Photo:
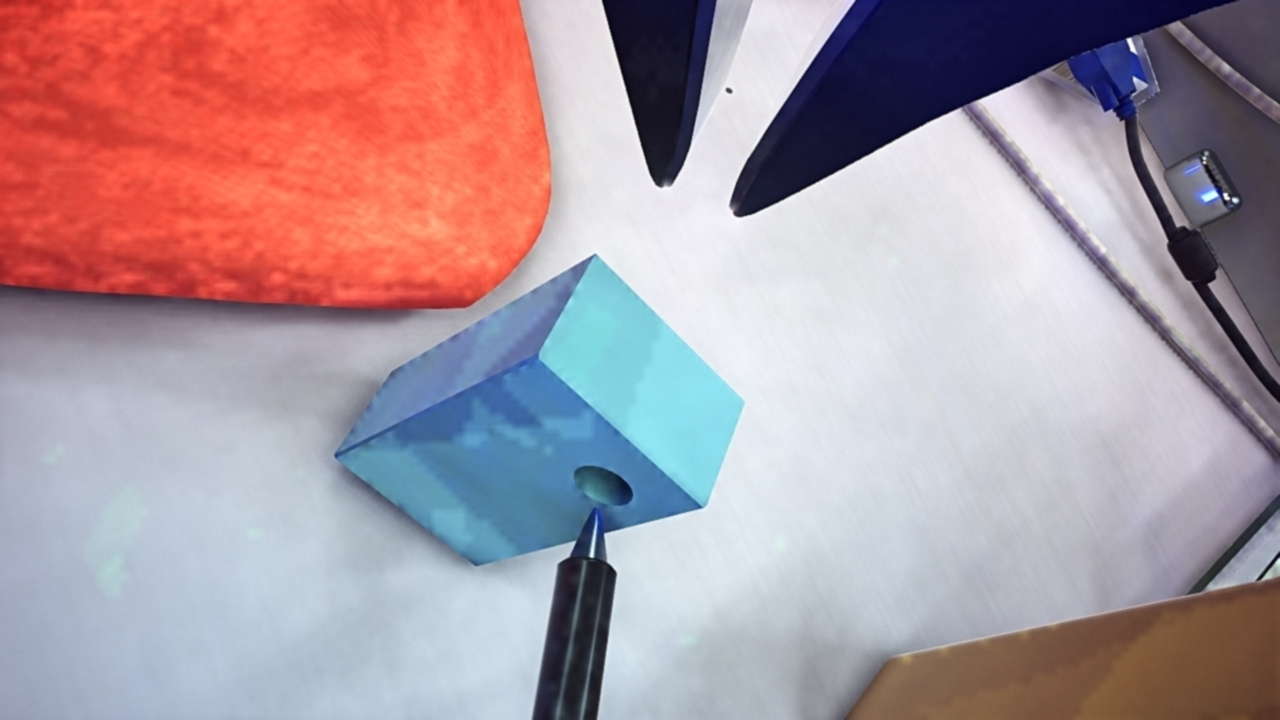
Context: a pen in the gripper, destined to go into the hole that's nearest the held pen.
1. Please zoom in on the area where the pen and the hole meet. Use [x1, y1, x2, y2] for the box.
[340, 370, 690, 720]
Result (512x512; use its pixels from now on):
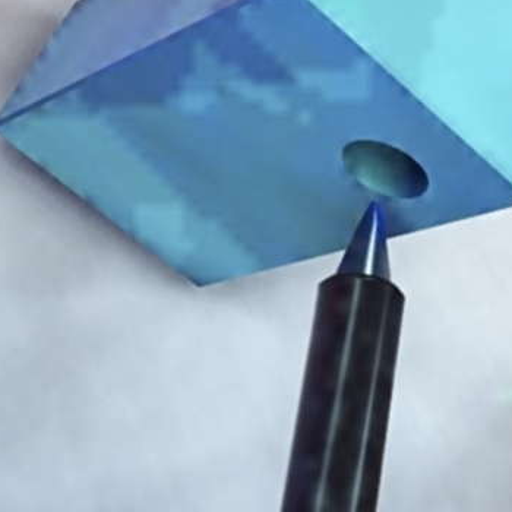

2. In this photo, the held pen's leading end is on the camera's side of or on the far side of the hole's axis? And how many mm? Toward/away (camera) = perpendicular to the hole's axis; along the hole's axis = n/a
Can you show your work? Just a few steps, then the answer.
Leading end at (375, 202), hole at (384, 169)
Gap along the axis ≈ 1.8 mm
Pushed straight in, it lands at (380, 190)
Its miss has a component of 20.4 px away from the camera
Scale that way ≈ 4.39 px/mm
Offset = 20.4 / 4.39 = 4.6 mm
Answer: Far side, 4.6 mm

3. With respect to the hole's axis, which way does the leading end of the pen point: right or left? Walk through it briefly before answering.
Leading end at (375, 202)
30 mm back along its center line: (334, 470)
If it were straight, that would be at (267, 438)
The difference has a component of 75.1 px right
At about 9.63 px/mm, that's 75.1 / 9.63 = 7.8 mm
Its tail end leans asin(7.8 / 30) = 15° that way, so its leading end points left
Answer: Left

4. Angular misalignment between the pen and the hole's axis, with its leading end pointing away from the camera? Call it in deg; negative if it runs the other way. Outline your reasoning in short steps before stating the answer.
If it were straight, the pen would be seen about 61° from end-on
It's seen about 70° from end-on
Its tail end leans 70 - 61 = 9° away from the camera, so its leading end points towards the camera
Answer: -9
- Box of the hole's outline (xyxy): [341, 139, 428, 198]
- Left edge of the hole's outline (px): (341, 149)
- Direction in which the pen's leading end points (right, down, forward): [0.12, -0.86, 0.49]
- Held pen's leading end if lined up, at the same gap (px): (379, 182)
